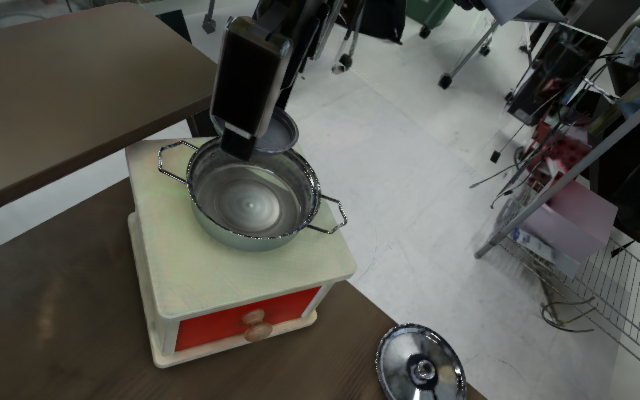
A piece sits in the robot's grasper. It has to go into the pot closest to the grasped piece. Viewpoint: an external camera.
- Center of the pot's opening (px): (257, 181)
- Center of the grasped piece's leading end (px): (252, 130)
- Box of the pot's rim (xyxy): [188, 134, 319, 236]
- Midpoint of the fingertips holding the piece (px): (251, 135)
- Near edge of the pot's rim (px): (242, 233)
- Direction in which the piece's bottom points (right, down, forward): [-0.37, 0.69, 0.63]
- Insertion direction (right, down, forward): [-0.32, 0.60, 0.73]
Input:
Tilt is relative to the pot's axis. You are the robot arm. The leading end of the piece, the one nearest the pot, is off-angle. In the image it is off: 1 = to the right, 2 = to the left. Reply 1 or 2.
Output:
2
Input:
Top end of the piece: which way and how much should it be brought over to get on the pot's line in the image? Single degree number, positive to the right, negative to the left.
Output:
-2°
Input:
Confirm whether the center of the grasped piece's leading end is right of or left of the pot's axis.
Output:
Left
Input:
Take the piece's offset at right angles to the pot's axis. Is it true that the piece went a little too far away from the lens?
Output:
Yes
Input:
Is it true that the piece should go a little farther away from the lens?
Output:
No
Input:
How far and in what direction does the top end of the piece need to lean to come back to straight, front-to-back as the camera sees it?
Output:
8° toward the camera
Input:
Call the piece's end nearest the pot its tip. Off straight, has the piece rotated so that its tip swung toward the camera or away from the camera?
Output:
Toward the camera
